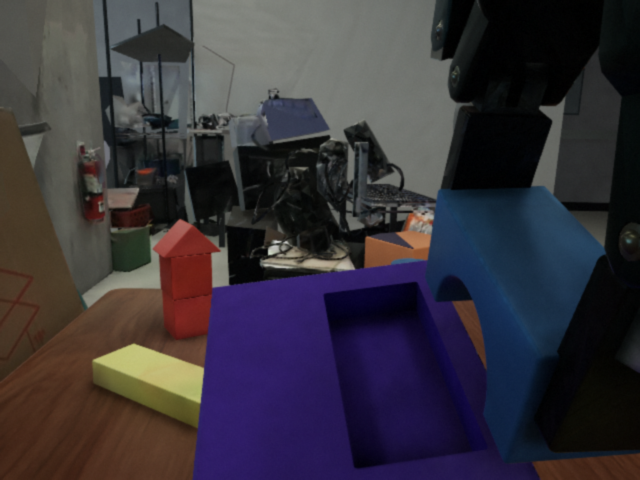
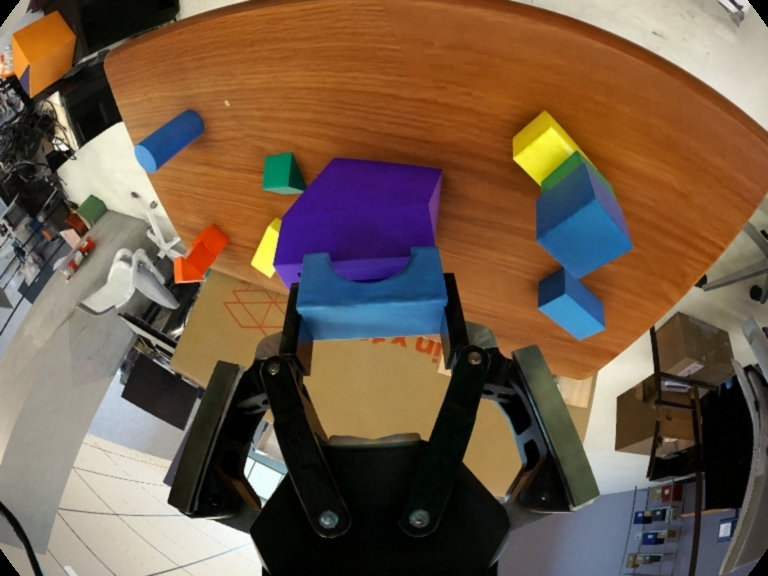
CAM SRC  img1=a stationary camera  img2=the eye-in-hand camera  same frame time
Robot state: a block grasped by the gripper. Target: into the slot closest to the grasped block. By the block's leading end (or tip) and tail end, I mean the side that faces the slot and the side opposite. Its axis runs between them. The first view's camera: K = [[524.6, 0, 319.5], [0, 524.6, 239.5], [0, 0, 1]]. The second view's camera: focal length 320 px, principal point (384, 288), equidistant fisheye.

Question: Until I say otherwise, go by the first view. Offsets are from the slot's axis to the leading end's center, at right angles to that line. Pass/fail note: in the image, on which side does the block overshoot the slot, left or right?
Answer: Right
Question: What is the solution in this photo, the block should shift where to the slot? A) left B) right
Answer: A
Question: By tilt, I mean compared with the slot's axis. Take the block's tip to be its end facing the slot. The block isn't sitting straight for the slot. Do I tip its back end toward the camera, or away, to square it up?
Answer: Toward
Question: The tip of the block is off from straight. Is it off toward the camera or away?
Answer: toward
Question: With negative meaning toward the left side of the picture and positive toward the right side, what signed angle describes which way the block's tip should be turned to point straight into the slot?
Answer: +5°
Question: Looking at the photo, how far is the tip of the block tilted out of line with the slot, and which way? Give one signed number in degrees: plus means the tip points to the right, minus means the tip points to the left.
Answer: -5°
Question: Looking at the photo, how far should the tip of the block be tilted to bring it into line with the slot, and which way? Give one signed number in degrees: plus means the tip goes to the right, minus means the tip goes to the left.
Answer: 5°
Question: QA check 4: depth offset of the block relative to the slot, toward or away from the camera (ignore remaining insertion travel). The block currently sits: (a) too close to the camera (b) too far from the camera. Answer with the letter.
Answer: a
